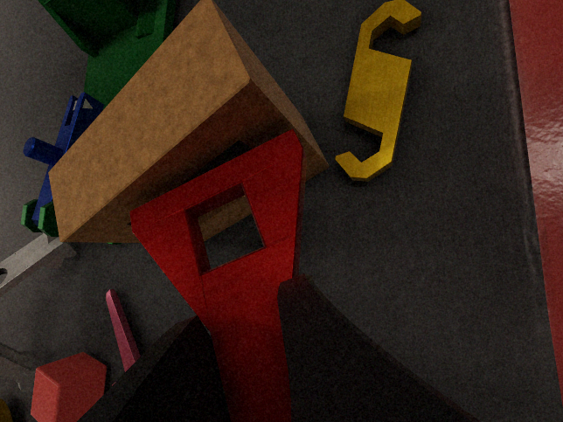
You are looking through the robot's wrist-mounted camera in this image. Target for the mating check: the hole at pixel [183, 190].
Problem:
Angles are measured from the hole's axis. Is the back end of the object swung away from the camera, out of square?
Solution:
No
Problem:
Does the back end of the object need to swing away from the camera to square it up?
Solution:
Yes
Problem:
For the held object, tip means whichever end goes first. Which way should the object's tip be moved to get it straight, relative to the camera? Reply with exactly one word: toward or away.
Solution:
toward
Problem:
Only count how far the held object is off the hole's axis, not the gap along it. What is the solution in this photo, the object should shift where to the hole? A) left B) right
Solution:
A
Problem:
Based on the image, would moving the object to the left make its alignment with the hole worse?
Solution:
No
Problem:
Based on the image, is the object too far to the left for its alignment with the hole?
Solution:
No
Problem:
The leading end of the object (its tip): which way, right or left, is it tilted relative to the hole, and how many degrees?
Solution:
Right, 3.7°
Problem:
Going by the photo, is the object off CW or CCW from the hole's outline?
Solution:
It's off 15.1° CW.
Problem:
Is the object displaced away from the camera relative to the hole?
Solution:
No
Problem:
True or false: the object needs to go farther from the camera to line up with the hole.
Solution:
True
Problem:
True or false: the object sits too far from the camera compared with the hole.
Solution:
False
